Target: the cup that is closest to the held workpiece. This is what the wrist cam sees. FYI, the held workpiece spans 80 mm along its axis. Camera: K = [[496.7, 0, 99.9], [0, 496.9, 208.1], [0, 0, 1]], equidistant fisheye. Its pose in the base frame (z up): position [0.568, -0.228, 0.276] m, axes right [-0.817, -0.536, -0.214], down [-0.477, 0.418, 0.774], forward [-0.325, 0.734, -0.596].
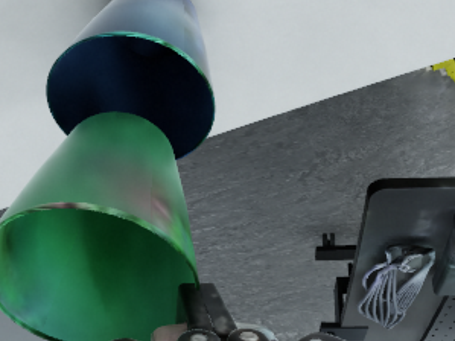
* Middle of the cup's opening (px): x=128, y=106
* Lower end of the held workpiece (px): x=119, y=159
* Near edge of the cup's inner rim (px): x=146, y=39
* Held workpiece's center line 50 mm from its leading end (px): x=102, y=233
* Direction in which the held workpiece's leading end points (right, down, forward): [0.16, -0.65, 0.74]
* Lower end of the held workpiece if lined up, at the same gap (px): x=122, y=128
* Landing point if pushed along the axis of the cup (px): x=124, y=137
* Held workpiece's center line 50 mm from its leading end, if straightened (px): x=95, y=247
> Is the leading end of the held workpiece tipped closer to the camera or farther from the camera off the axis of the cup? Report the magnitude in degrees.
Farther, 11°
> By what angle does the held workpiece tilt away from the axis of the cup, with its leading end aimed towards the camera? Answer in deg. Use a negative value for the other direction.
-11
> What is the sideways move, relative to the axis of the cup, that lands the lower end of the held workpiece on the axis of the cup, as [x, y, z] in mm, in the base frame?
[10.1, -17.6, 0.0]
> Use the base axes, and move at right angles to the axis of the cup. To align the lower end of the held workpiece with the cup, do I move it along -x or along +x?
+x
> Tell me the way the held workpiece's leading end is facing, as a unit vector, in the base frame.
[-0.06, 0.19, -0.98]
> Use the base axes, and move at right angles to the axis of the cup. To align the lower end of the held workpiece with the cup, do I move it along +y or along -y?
-y
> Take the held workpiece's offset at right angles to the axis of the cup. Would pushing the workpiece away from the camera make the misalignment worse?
Yes
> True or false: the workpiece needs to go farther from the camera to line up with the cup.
False
